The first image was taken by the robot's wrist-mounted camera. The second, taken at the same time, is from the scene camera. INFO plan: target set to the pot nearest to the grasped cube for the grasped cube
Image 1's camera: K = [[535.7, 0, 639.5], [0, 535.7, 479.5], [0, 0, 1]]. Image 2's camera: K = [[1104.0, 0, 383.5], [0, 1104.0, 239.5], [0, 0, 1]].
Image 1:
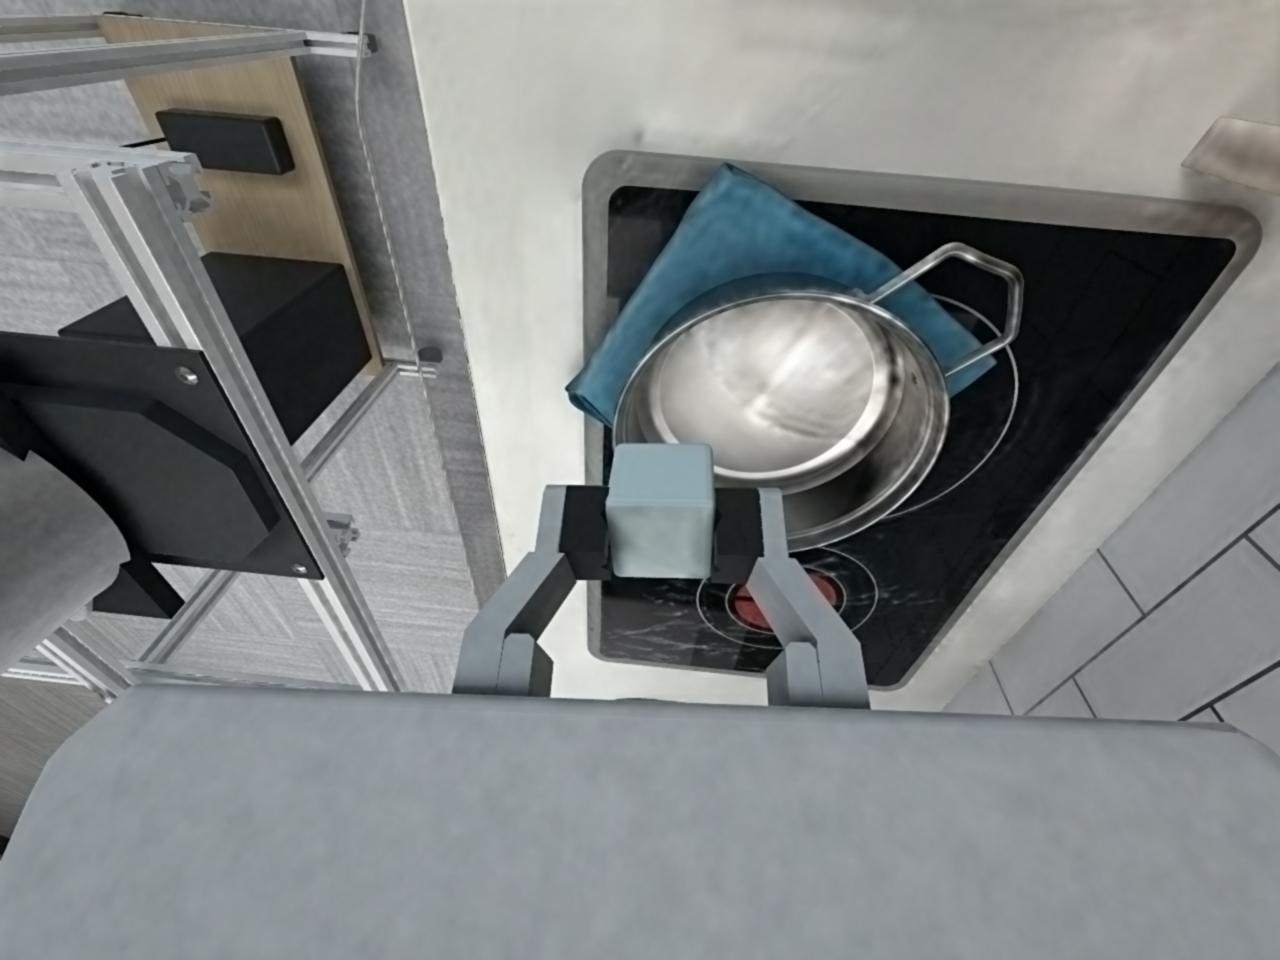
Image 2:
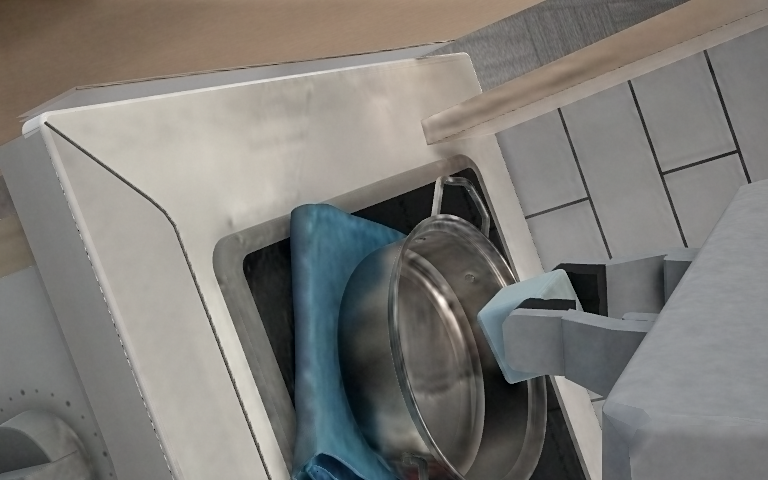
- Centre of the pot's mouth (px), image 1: (771, 448)
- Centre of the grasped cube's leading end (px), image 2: (503, 335)

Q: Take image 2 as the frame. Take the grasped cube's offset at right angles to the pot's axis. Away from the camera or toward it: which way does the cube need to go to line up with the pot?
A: away
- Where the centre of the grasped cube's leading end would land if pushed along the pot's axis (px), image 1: (669, 413)
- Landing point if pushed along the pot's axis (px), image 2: (425, 355)
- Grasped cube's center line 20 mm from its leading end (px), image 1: (661, 534)
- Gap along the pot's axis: 29 mm

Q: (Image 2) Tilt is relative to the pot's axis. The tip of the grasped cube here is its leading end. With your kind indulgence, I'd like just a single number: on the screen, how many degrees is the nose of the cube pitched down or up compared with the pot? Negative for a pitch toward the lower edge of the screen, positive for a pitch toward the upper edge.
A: -2°
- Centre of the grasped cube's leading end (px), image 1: (664, 479)
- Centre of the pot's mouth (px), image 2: (477, 351)
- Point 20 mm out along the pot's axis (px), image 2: (526, 339)
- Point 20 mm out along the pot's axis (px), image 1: (778, 492)
